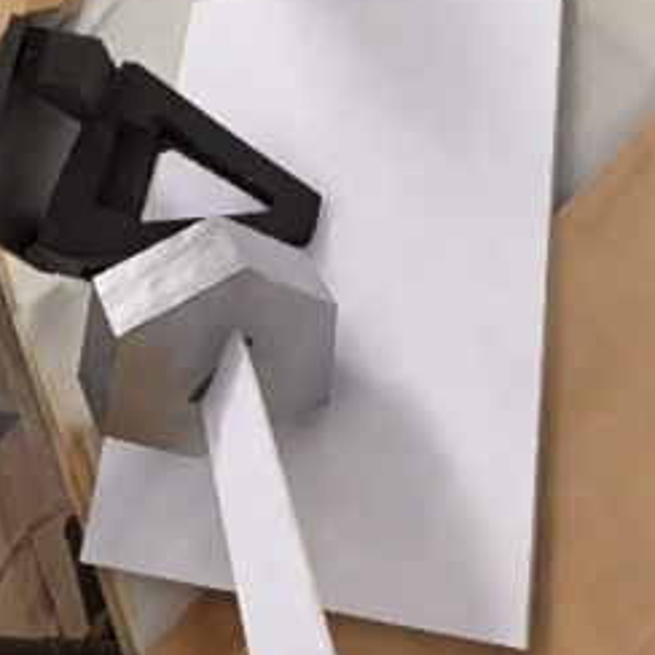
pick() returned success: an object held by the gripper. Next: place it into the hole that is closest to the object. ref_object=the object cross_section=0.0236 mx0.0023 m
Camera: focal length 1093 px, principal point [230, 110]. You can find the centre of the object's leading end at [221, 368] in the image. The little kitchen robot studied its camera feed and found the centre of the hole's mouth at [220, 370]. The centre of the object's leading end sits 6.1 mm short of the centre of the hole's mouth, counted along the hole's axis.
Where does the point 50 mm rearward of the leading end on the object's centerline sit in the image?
[250, 490]
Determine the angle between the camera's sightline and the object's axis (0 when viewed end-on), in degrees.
33°
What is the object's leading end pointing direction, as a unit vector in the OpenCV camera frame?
[-0.14, -0.32, 0.94]
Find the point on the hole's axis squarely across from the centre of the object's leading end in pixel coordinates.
[228, 387]
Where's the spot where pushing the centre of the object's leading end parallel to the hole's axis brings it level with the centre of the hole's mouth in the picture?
[213, 351]
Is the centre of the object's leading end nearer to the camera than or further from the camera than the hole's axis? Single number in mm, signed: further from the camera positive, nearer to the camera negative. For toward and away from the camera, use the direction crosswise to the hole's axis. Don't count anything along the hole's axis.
-9
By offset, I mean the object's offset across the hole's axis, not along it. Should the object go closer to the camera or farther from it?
Farther
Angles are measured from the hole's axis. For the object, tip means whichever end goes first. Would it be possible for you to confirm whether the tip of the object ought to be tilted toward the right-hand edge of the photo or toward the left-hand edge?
It ought to be tilted toward the left-hand edge.
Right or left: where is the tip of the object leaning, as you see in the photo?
right
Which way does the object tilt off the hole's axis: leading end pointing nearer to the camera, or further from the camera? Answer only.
further
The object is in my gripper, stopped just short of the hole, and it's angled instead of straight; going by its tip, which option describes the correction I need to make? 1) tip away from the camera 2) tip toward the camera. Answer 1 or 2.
2
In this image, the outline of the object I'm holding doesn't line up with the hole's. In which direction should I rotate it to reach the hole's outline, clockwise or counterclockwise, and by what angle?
Clockwise, 15°.
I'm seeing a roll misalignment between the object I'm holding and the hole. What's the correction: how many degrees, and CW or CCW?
15° CW
